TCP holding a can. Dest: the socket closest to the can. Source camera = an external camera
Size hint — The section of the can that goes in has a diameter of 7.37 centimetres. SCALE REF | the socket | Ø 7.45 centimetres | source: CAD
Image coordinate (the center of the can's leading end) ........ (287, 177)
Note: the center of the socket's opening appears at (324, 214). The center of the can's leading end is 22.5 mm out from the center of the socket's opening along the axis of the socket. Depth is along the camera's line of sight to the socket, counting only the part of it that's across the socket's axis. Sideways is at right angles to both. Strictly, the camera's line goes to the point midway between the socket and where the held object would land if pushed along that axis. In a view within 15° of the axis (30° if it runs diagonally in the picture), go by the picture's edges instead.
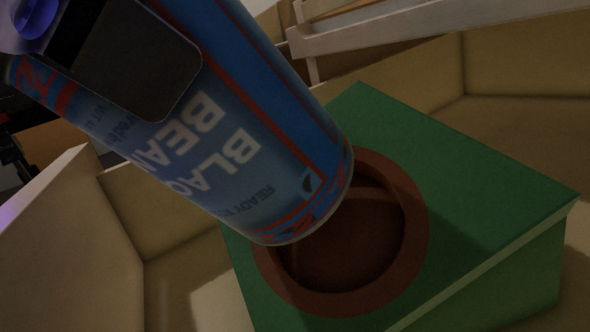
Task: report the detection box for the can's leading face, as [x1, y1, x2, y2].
[237, 124, 354, 246]

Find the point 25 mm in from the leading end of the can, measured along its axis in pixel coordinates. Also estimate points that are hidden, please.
(257, 150)

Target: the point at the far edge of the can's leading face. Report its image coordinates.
(266, 147)

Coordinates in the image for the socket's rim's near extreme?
(375, 279)

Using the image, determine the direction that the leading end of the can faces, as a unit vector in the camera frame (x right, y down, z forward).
[0.65, 0.60, 0.46]

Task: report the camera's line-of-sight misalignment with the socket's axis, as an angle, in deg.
28.6°

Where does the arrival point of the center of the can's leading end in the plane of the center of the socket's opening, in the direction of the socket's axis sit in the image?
(302, 197)

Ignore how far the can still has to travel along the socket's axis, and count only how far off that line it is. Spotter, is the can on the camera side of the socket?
No

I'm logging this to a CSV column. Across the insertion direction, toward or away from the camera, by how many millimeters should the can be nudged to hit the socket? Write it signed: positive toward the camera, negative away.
16.7

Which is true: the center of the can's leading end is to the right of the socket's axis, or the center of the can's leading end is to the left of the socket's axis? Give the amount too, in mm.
left, 3.9 mm

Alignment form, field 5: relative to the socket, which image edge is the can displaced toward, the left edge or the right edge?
Left edge

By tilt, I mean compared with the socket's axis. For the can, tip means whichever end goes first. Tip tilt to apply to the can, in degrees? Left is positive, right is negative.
+7.5°

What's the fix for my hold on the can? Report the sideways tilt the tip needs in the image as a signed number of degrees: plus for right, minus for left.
-7.5°

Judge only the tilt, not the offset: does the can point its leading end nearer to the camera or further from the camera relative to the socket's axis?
nearer

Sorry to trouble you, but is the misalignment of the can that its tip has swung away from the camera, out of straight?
No
